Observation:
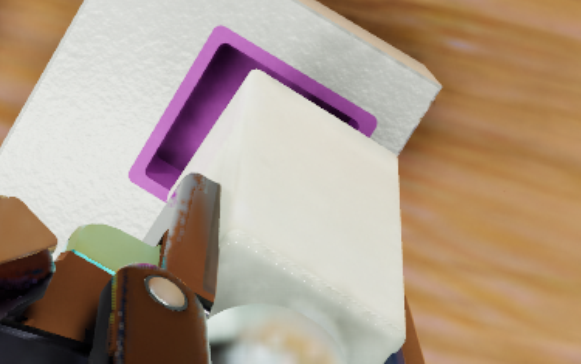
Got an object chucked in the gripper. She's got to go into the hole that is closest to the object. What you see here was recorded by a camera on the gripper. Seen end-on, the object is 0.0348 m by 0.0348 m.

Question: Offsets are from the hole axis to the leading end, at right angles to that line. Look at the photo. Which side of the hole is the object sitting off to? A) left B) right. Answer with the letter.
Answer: B

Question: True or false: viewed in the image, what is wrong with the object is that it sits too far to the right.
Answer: True

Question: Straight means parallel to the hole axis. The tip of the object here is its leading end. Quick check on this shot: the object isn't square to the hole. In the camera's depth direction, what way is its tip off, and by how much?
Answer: Toward the camera, 9°

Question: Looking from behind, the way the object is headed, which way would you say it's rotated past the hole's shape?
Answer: Clockwise.
